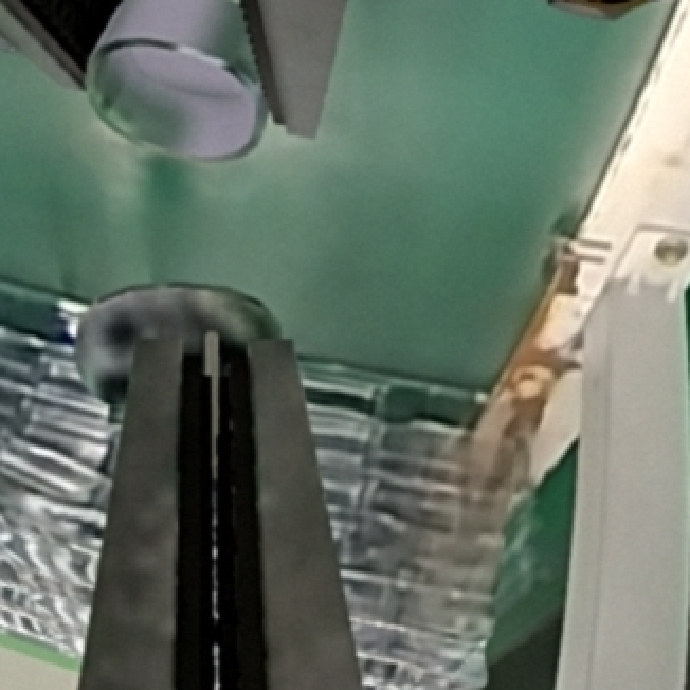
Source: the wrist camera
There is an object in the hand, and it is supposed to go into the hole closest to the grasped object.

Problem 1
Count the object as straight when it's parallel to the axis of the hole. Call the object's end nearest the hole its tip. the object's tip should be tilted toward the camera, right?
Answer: yes
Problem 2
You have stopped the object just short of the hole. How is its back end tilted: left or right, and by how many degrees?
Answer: Right, 10.0°
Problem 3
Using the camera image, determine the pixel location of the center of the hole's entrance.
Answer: (174, 102)
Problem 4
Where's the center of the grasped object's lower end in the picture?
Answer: (179, 351)
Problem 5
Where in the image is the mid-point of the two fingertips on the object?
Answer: (213, 430)
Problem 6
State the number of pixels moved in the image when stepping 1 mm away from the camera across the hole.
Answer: 4.8
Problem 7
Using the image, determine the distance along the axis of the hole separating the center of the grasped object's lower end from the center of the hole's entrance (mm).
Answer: 38.6 mm
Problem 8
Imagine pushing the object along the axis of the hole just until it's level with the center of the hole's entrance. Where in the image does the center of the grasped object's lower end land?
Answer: (258, 120)
